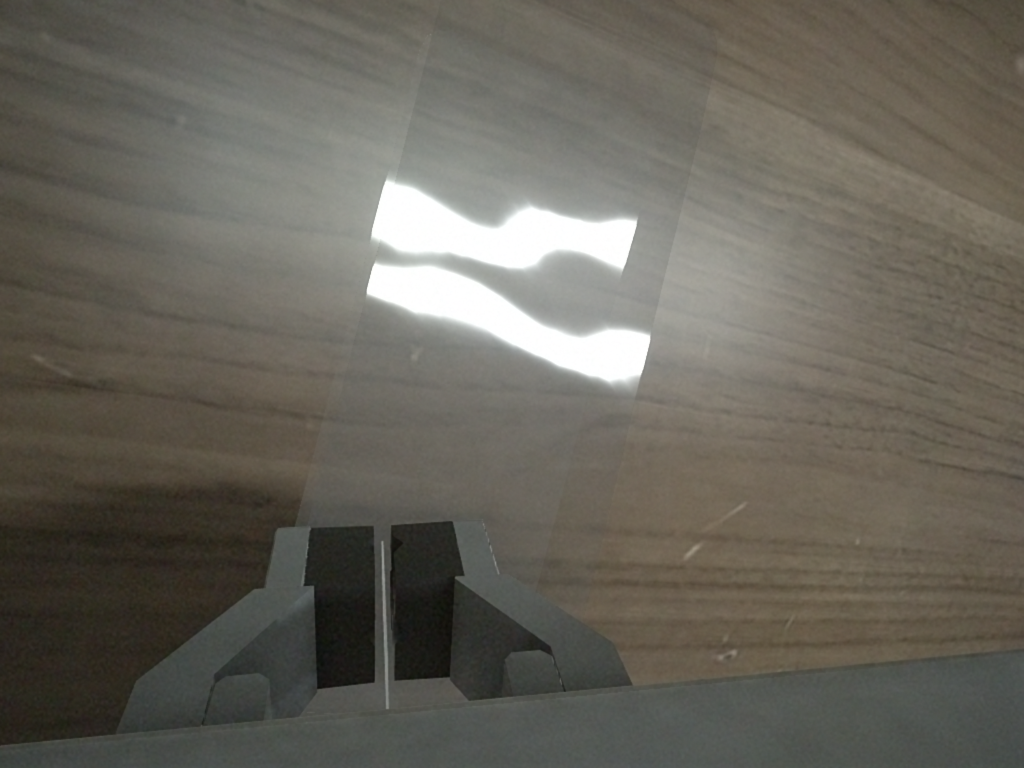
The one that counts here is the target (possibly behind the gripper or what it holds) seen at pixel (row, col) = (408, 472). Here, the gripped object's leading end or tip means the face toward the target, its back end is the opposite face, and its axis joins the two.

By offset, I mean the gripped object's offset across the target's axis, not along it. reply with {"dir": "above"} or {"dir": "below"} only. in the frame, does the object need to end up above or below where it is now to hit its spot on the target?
{"dir": "below"}
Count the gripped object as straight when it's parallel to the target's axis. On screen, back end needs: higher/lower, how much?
Lower, 4°
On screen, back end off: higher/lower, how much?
Higher, 4°
